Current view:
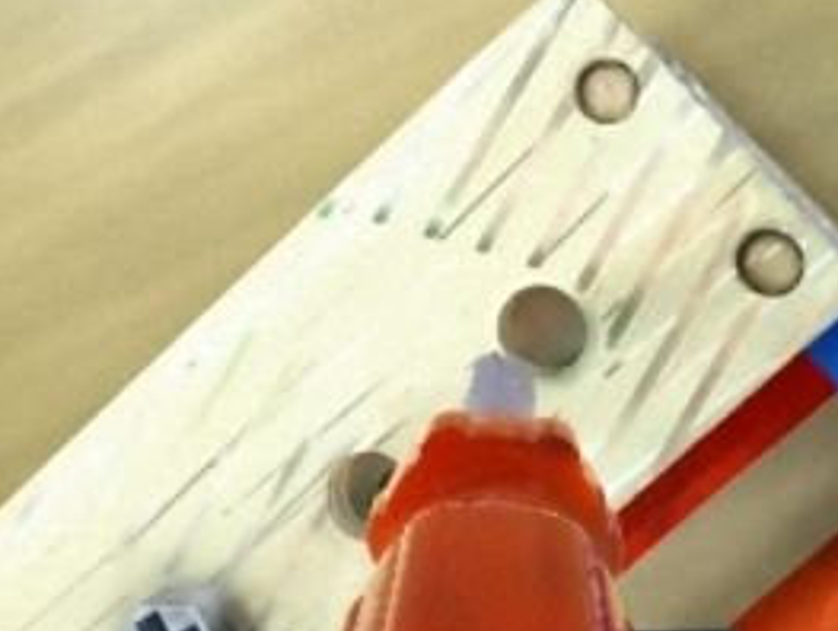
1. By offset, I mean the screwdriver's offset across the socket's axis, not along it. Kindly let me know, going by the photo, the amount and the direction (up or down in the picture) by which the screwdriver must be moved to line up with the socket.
Up, 2.6 mm

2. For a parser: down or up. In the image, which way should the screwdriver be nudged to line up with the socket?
up

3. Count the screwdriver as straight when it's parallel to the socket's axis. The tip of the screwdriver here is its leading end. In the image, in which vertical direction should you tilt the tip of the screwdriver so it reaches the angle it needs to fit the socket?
Down

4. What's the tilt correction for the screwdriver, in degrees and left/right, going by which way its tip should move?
12.5° right
